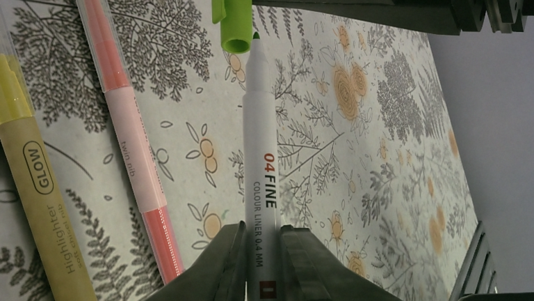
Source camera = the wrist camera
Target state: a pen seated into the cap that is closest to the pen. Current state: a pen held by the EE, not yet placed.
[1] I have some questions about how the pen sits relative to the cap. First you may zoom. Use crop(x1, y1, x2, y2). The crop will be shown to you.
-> crop(200, 0, 350, 150)
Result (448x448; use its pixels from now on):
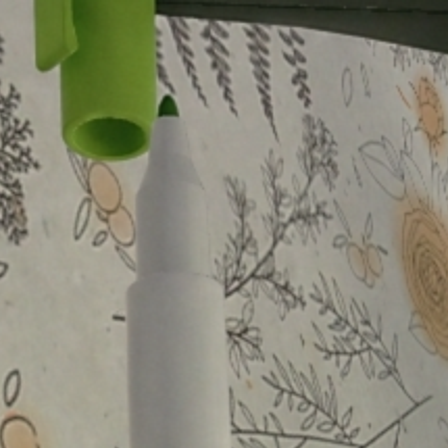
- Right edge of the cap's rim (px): x=145, y=136
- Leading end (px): x=167, y=94
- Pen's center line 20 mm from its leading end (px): x=173, y=261
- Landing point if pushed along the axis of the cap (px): x=166, y=78
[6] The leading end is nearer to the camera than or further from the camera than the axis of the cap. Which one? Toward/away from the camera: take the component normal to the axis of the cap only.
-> Nearer
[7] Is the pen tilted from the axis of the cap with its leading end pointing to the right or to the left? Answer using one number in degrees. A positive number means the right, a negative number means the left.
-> -0.2
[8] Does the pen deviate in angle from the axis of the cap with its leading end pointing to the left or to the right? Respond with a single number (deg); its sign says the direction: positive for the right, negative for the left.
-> -0.2
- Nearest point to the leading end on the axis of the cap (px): x=109, y=152
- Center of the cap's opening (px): x=109, y=137
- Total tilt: 0.5°
